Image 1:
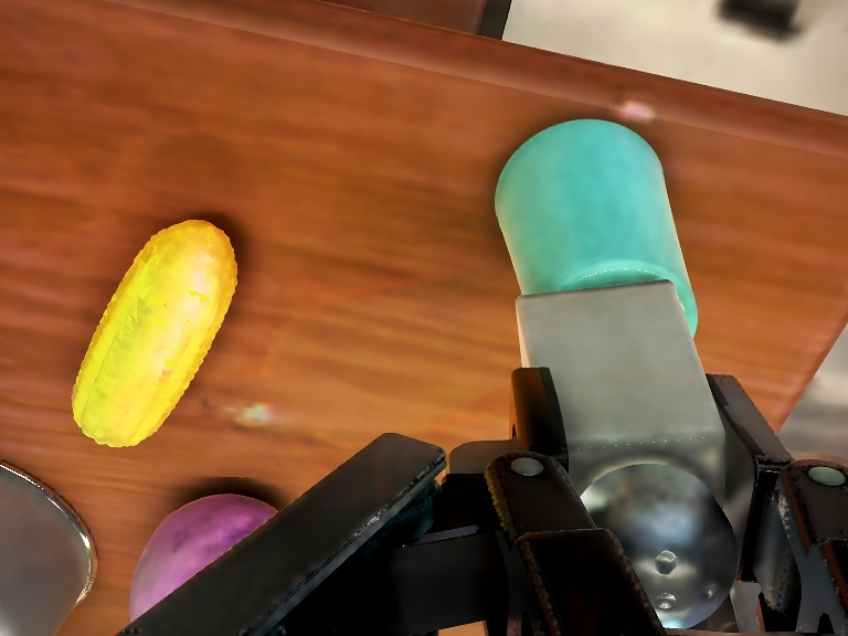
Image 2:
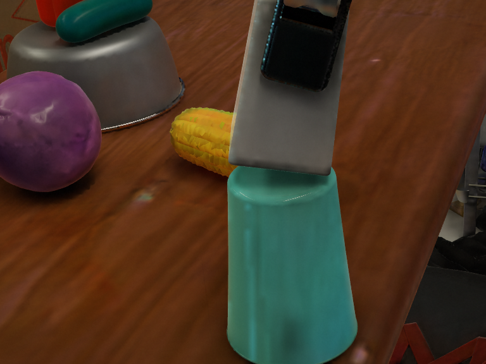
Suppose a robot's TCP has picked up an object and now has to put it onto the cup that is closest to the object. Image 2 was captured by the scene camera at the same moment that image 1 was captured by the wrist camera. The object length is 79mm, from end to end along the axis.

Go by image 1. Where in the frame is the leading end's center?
(597, 354)

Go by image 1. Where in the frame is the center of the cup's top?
(616, 332)

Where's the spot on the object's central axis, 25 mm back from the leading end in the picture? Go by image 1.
(612, 410)

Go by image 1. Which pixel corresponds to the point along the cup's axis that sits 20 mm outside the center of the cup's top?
(632, 388)

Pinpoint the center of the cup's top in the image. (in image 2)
(281, 174)

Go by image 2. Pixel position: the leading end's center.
(278, 150)

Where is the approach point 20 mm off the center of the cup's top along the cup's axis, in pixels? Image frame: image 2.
(277, 121)

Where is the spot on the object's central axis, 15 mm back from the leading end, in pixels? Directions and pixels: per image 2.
(284, 111)

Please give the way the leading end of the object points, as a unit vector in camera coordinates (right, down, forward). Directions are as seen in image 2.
[-0.12, 0.89, 0.44]

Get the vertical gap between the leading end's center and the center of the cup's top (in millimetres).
7

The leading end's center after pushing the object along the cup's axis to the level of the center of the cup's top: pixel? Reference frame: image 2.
(279, 167)

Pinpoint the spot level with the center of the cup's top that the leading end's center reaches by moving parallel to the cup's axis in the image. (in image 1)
(593, 337)

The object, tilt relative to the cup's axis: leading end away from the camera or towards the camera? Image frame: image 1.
away

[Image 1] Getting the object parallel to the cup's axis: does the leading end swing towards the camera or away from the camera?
towards

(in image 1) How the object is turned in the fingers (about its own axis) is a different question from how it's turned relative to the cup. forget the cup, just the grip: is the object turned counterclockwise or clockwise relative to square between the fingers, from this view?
counterclockwise

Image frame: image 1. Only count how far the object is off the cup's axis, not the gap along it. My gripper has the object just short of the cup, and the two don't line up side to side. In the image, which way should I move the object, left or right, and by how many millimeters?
Right, 6 mm
